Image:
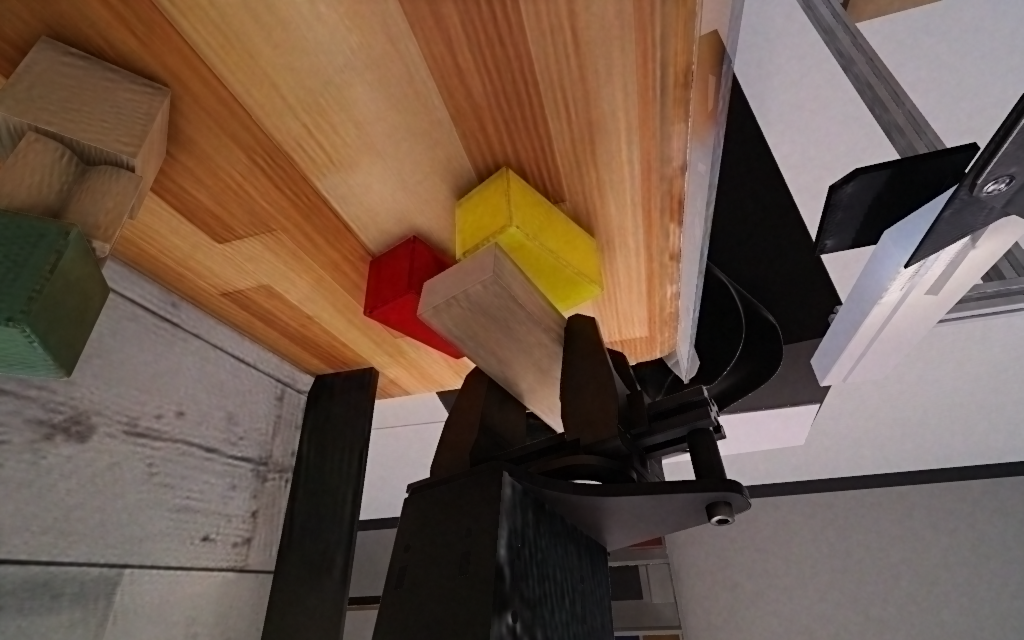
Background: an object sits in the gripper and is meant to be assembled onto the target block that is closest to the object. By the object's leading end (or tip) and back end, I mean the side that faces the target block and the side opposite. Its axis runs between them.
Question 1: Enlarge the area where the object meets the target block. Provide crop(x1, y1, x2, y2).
crop(330, 180, 650, 500)
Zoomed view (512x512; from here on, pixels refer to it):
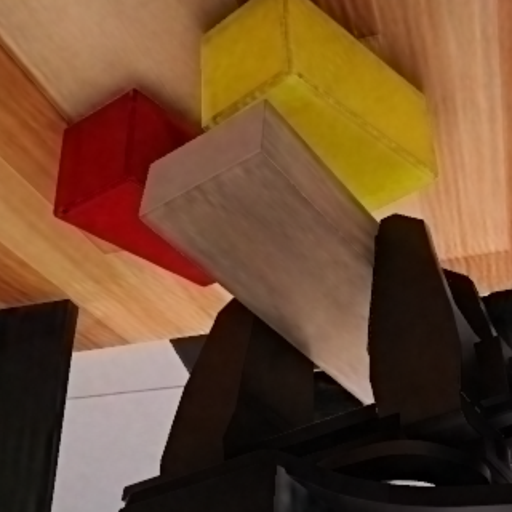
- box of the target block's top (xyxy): [197, 71, 443, 222]
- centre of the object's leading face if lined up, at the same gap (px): [337, 269]
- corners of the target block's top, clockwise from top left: [197, 130], [289, 71], [443, 182], [357, 222]
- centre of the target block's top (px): [328, 158]
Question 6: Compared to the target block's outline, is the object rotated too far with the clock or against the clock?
with
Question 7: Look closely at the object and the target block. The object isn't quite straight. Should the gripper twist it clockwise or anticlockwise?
anticlockwise
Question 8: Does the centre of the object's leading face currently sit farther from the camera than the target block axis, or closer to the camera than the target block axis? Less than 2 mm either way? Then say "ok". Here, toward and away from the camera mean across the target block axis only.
closer
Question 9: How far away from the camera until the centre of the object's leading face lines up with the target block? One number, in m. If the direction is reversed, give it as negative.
0.004
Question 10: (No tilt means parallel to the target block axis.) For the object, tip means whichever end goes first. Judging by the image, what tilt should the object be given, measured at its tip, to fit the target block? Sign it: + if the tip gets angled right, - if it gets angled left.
-2.5°
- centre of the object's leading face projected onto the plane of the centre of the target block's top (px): [327, 148]
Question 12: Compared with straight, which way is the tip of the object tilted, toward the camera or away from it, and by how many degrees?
Away from the camera, 13.8°
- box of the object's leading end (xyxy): [149, 95, 484, 373]
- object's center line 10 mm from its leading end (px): [337, 297]
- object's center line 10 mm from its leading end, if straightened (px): [340, 303]
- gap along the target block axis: 0.030 m
